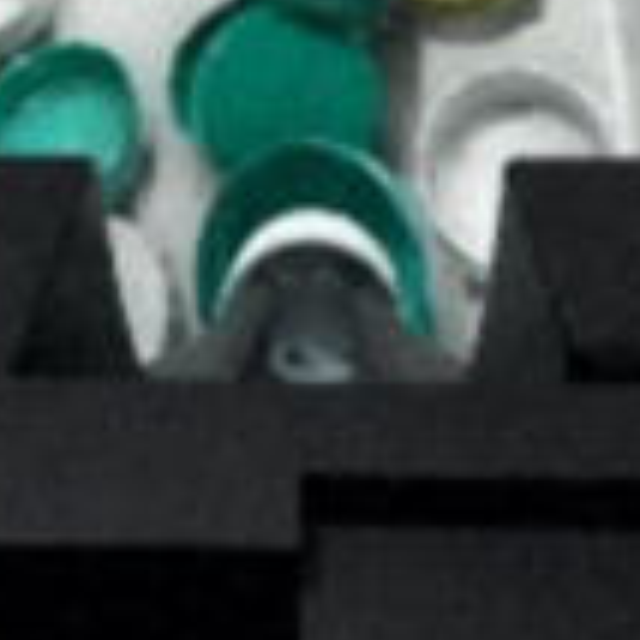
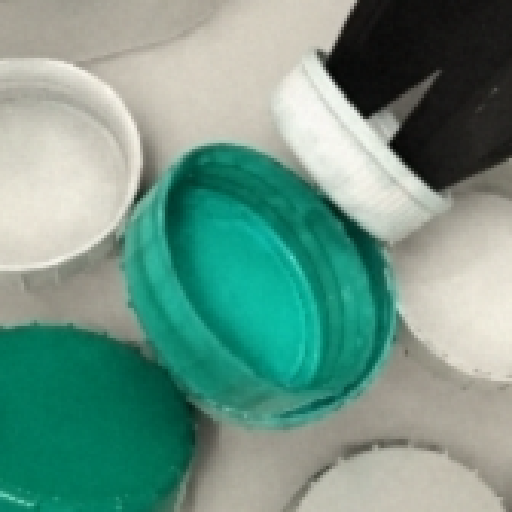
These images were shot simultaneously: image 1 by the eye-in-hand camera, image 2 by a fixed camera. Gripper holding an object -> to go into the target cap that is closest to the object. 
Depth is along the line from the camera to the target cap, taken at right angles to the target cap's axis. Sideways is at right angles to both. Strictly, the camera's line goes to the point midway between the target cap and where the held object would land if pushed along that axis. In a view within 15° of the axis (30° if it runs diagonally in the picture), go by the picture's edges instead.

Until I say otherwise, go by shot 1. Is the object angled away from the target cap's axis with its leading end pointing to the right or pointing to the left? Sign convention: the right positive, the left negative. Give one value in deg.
-13
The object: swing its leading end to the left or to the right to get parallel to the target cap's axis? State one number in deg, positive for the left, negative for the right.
-13
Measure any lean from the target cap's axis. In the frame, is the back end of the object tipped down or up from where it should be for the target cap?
down
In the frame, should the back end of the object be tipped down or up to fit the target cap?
up
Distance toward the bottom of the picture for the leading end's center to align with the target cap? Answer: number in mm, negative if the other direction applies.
2.0
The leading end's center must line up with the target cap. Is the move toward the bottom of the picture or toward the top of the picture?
down
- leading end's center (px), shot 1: (313, 297)
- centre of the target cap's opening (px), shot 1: (304, 280)
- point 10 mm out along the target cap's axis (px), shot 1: (287, 297)
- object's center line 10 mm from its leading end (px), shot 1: (311, 342)
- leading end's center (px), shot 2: (329, 171)
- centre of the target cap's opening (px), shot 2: (276, 263)
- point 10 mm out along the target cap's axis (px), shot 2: (324, 231)
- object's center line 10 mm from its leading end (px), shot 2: (384, 123)
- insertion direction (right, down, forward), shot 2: [-0.58, 0.41, 0.70]
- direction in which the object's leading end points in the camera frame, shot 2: [-0.68, 0.61, 0.41]
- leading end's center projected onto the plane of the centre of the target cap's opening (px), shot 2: (252, 227)
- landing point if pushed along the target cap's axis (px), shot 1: (338, 268)
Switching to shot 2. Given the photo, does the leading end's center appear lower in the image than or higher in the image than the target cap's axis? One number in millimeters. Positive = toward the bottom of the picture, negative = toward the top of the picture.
-6.2
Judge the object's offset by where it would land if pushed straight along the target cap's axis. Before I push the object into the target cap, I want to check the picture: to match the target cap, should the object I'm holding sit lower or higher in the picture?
lower
